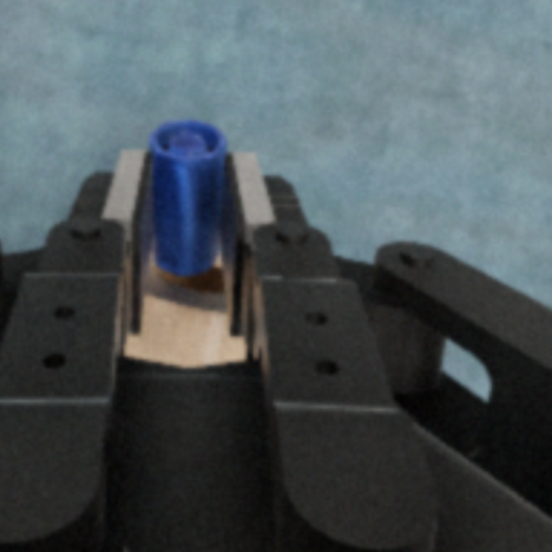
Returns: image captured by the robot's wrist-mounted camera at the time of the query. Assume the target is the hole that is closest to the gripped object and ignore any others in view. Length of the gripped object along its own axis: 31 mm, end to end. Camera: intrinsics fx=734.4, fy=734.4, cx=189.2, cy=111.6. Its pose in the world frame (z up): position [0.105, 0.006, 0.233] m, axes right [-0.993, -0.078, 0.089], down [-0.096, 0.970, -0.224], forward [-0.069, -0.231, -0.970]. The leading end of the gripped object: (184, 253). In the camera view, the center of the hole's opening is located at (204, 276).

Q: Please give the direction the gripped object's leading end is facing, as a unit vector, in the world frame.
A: [-0.09, 0.73, -0.68]
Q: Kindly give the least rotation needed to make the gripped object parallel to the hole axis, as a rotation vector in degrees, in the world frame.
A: [25, -4, -8]
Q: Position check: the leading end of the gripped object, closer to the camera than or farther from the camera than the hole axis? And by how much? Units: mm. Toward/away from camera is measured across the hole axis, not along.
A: Can't tell exactly from this view: probably between 3.0 mm closer and 7.0 mm farther. I'd look again from closer, or from another side.
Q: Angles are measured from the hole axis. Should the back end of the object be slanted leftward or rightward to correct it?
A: It should be slanted rightward.
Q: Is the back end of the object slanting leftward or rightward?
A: It slants leftward.
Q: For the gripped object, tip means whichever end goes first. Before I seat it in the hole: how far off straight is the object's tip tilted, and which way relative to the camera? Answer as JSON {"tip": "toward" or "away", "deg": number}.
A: {"tip": "away", "deg": 26.2}
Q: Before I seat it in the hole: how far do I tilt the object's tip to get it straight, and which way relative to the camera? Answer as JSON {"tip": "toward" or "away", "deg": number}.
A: {"tip": "toward", "deg": 26.2}
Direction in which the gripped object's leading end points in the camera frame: [-0.02, 0.87, 0.50]
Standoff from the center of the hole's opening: 4.7 mm
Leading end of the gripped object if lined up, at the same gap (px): (207, 256)
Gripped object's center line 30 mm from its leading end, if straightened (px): (206, 124)
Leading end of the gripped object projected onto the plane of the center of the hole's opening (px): (181, 273)
